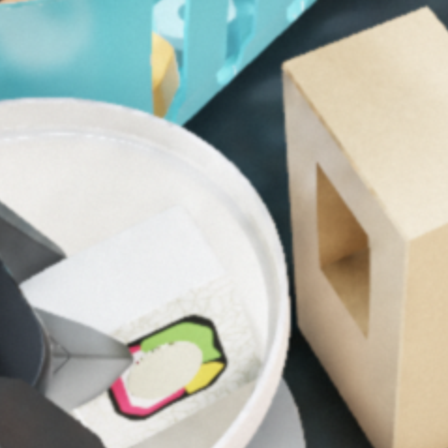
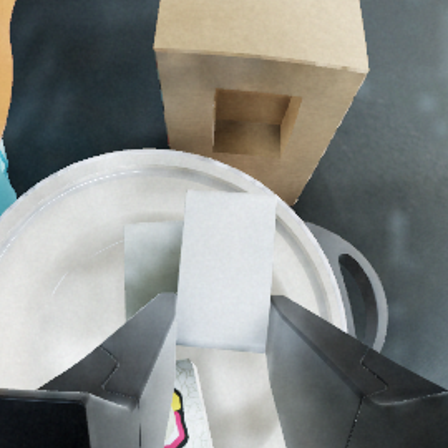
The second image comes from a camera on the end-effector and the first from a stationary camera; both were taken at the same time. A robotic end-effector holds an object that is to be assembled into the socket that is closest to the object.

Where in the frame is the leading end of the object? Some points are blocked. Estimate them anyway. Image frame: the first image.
(226, 289)
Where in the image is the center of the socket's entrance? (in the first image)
(343, 254)
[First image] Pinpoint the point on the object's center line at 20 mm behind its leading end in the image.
(137, 336)
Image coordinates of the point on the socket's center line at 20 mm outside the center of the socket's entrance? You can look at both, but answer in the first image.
(256, 293)
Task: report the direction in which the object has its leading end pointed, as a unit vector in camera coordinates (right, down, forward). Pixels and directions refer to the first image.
[0.86, -0.46, 0.22]
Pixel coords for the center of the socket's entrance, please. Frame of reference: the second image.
(252, 127)
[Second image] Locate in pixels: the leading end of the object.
(234, 207)
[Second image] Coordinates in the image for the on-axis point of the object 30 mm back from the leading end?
(225, 320)
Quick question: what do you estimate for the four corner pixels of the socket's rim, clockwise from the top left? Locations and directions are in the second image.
(213, 88), (304, 97), (281, 158), (211, 151)
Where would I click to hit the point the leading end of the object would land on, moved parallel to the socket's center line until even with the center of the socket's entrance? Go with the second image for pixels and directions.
(239, 126)
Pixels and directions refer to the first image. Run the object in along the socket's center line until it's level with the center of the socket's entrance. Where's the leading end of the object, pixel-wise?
(334, 242)
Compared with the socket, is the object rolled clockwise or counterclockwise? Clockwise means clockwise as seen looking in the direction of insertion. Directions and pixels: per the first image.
Counterclockwise
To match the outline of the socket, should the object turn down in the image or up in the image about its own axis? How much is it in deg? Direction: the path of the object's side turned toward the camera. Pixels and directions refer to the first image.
Down, 6°
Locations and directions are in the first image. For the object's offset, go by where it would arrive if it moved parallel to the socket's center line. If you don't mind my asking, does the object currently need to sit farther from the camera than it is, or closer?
closer
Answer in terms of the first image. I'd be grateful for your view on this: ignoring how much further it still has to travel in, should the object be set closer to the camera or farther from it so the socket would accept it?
closer
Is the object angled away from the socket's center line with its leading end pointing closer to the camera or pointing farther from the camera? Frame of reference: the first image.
Closer
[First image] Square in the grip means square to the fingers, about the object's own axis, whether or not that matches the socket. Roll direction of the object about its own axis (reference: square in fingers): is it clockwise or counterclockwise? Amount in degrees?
Counterclockwise, 9°
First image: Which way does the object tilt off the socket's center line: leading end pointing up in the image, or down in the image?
Up
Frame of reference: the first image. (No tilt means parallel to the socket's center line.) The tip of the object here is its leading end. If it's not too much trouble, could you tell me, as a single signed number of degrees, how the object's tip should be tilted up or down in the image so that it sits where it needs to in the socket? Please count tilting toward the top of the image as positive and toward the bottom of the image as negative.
-4°
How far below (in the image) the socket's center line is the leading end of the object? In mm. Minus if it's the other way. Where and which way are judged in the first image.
-3
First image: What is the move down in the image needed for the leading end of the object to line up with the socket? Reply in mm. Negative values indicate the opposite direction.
3
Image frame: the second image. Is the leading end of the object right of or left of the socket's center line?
Left
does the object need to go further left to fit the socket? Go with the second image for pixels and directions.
no
